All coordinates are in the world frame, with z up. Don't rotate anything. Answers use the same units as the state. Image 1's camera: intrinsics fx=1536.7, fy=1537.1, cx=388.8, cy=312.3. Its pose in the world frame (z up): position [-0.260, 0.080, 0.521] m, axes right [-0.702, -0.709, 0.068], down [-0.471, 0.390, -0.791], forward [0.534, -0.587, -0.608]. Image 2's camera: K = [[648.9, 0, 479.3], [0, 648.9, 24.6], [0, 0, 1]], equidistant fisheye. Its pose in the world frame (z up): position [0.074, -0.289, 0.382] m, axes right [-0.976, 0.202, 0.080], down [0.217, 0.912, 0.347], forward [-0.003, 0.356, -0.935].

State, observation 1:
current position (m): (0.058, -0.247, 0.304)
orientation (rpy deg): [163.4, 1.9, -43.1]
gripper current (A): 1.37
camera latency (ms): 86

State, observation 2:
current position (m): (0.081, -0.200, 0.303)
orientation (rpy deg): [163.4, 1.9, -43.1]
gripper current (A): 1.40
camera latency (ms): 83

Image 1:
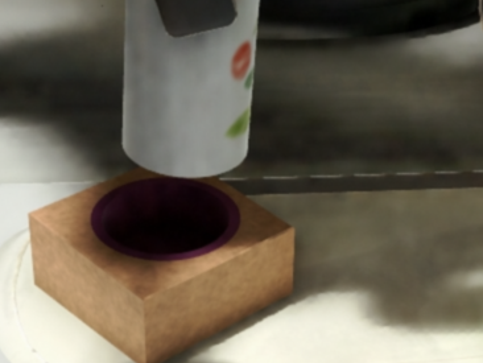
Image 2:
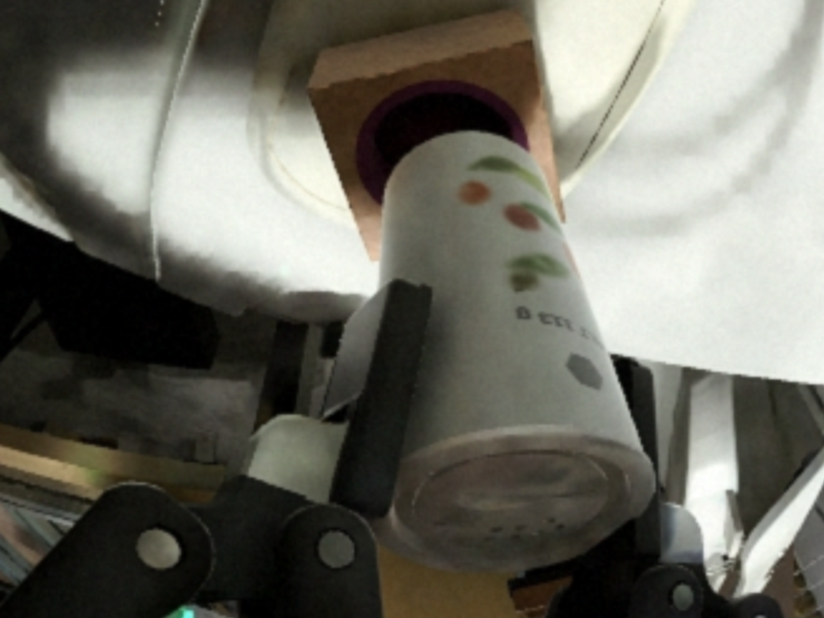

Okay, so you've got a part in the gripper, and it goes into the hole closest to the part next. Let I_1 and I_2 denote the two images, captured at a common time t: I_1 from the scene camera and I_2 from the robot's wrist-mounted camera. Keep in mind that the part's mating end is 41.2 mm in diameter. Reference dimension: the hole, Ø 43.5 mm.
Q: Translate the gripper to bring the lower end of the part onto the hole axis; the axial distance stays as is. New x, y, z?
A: (0.087, -0.196, 0.303)
